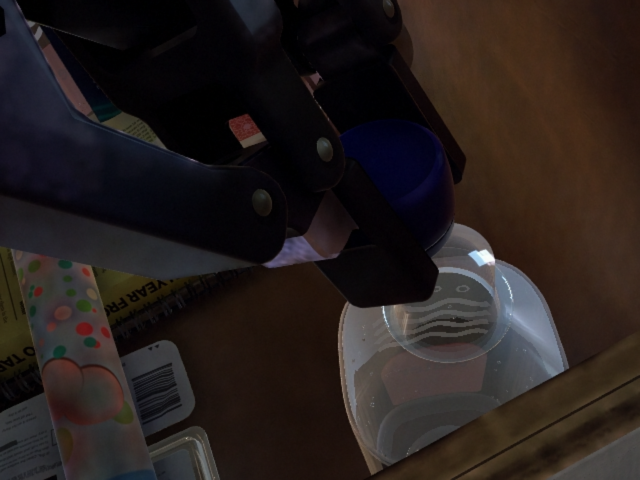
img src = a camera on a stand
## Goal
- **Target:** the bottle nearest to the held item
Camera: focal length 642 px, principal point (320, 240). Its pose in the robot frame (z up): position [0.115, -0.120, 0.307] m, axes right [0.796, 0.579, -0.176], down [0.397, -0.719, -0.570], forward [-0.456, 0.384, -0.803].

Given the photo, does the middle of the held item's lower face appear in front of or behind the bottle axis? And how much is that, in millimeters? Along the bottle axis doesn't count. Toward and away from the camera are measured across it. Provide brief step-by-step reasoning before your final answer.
Lower end at (394, 225), bottle at (444, 261)
Gap along the axis ≈ 3.9 mm
Pushed straight on, it lands at (395, 235)
Its miss has a component of 30.9 px away from the viewer
Scale that way ≈ 3.47 px/mm
Offset = 30.9 / 3.47 = 8.9 mm
Answer: 8.9 mm behind
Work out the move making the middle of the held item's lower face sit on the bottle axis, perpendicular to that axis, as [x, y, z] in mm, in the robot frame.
[14.0, -1.0, 0.0]
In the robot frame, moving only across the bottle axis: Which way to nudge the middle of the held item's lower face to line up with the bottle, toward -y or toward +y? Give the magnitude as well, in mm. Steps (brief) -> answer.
Move to the right ≈ 10.9 mm, along [0.82, 0.58, 0.00]
Move away from the viewer ≈ -8.9 mm, along [-0.58, 0.82, 0.00]
y: 10.9 × 0.58 + -8.9 × 0.82 = -1.0 mm
Answer: 1.0 mm -y
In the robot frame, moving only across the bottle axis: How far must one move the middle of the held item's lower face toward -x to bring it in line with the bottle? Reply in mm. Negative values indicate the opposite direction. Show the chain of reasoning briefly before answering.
Move to the right ≈ 10.9 mm, along [0.82, 0.58, 0.00]
Move away from the viewer ≈ -8.9 mm, along [-0.58, 0.82, 0.00]
x: 10.9 × 0.82 + -8.9 × -0.58 = 14.1 mm
Answer: -14.1
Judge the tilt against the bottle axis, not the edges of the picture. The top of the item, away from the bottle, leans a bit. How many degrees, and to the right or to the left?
5° to the left
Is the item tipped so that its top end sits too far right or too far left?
left
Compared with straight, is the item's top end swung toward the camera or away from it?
The top end is swung away from the camera.
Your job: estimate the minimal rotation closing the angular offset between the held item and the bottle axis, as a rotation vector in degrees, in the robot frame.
[0, 7, 0]
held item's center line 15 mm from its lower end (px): (382, 182)
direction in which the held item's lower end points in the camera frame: [0.27, 0.62, 0.74]
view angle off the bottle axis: 33°
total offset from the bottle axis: 14.0 mm
